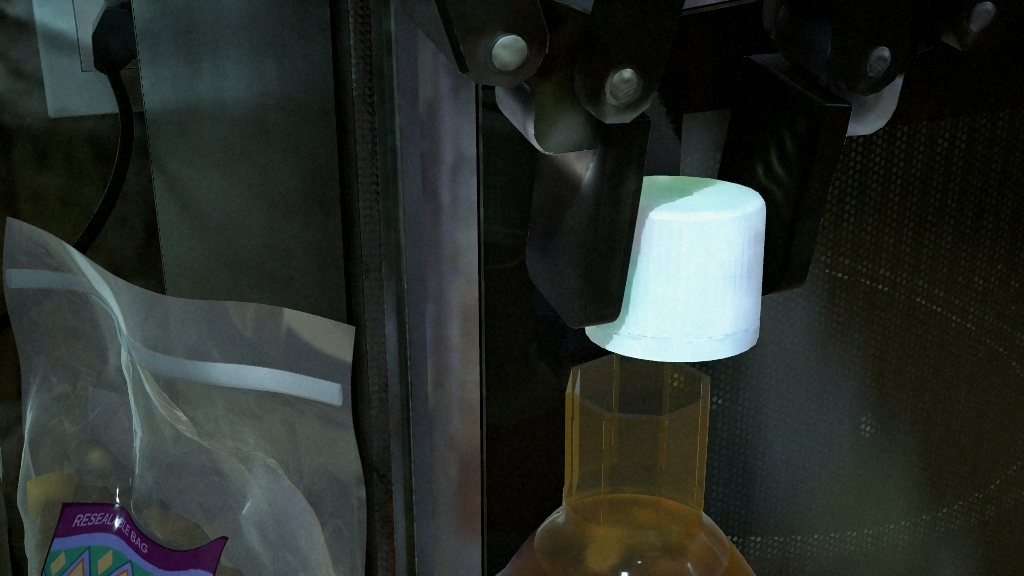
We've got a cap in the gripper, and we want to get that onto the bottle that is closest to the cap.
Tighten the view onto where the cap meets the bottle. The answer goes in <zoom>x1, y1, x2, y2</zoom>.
<zoom>470, 150, 800, 480</zoom>
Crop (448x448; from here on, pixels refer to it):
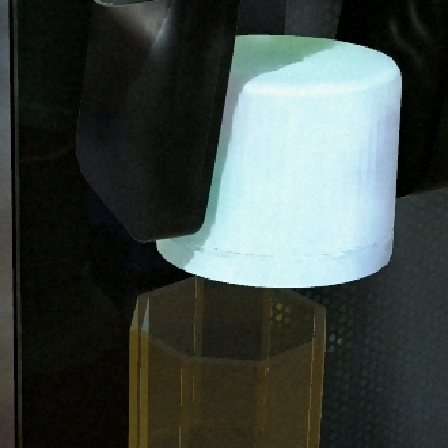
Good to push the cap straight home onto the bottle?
Not yet. Tilt the cap's tail end 5 degrees towards the camera, pivoting on its bottom. Move the cap 5.2 mm left and 6.7 mm towards the camera. Then push it straight on.
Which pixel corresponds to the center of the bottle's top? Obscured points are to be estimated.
[228, 318]
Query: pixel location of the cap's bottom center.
[272, 246]
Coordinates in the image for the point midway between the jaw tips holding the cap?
[259, 187]
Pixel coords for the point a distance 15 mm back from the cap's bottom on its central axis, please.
[277, 133]
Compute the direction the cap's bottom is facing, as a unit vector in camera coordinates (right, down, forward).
[0.00, 0.96, 0.30]
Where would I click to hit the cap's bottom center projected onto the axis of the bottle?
[230, 267]
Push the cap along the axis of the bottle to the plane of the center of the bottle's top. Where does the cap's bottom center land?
[270, 296]
